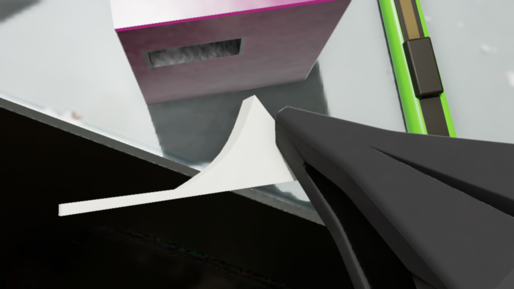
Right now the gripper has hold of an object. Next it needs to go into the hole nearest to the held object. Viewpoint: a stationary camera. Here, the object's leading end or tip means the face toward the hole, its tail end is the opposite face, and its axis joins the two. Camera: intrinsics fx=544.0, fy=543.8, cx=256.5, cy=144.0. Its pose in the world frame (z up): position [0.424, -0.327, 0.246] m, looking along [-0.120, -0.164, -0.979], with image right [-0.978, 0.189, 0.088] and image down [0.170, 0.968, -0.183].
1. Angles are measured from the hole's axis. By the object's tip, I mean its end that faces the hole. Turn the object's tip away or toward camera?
away
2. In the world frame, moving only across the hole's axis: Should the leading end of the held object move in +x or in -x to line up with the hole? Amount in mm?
+x, 13 mm
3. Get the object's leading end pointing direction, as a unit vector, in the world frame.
[-0.04, -0.99, 0.11]
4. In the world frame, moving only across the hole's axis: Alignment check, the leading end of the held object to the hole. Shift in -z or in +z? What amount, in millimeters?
+z, 6 mm
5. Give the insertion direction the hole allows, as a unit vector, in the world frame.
[0.00, -1.00, 0.00]
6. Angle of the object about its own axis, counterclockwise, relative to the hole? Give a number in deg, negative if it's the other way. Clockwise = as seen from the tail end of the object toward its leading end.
-17
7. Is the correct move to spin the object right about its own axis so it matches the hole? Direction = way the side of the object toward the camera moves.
no
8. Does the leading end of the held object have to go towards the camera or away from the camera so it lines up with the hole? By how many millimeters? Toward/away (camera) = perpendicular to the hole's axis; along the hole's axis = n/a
towards, 7 mm
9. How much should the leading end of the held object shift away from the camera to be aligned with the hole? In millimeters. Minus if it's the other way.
-7
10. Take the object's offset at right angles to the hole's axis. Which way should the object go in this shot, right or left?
It should go left.
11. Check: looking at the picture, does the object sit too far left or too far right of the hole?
Too far right
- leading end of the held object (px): (249, 97)
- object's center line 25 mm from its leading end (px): (261, 181)
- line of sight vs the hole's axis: 70°
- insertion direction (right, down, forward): [-0.19, -0.97, 0.16]
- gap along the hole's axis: 14 mm
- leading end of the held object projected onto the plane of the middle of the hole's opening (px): (240, 53)
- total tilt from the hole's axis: 7°
